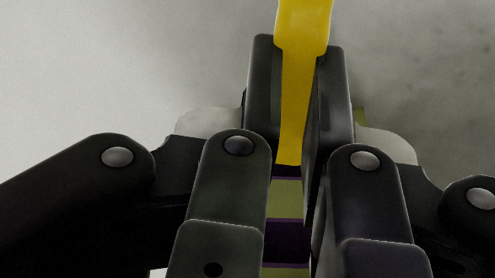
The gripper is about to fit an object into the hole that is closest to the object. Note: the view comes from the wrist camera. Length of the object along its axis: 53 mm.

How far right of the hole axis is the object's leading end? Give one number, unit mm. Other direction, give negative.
0.2
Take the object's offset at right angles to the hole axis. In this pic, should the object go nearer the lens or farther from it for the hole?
Nearer
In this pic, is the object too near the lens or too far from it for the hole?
Too far
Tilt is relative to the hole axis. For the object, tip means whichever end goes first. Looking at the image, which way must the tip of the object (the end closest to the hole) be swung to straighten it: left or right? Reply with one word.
right
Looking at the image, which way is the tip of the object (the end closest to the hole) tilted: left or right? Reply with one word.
left
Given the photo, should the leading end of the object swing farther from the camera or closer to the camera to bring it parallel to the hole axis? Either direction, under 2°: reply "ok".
closer
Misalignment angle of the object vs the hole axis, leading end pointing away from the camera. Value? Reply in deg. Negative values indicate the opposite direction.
9
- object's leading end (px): [284, 155]
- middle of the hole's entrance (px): [284, 241]
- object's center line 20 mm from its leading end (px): [294, 85]
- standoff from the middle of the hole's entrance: 22.1 mm
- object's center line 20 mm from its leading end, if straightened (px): [284, 78]
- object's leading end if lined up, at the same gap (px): [283, 162]
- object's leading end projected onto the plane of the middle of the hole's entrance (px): [284, 233]
